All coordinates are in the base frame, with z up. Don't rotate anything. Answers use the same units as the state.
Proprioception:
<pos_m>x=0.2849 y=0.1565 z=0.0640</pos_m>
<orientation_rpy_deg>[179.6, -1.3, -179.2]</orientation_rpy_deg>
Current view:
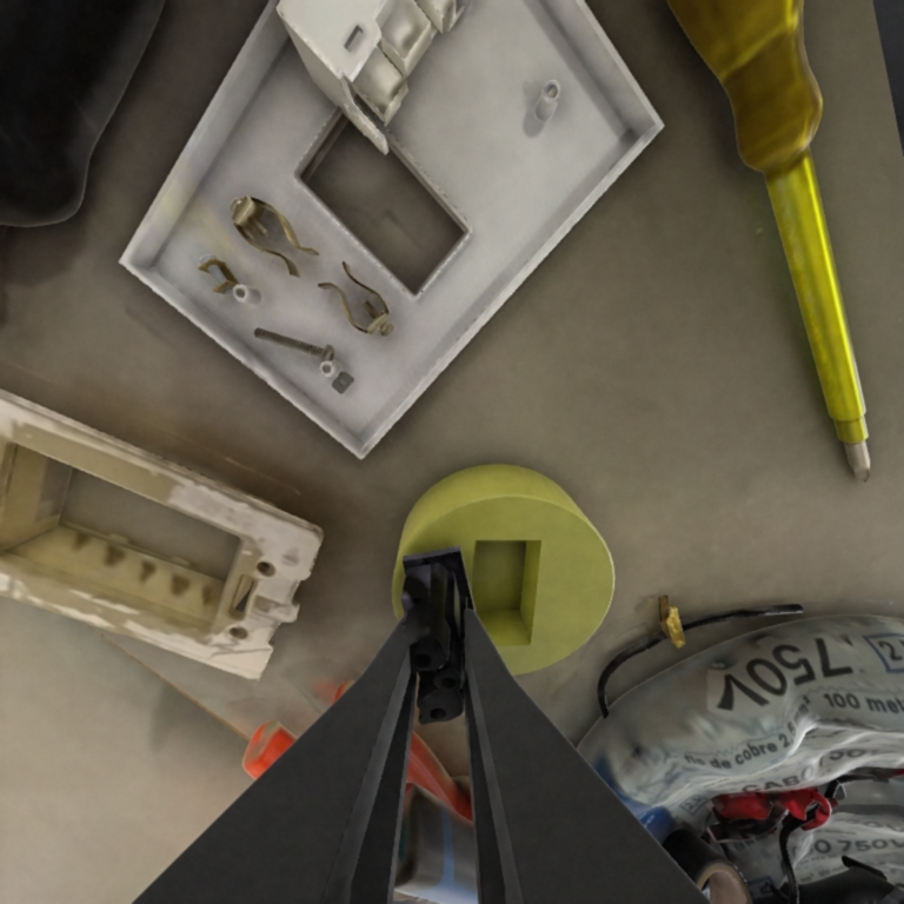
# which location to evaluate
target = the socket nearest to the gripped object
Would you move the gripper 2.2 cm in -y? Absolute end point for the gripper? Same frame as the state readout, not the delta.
x=0.2849 y=0.1345 z=0.0640
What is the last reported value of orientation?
[179.6, -1.3, -179.2]
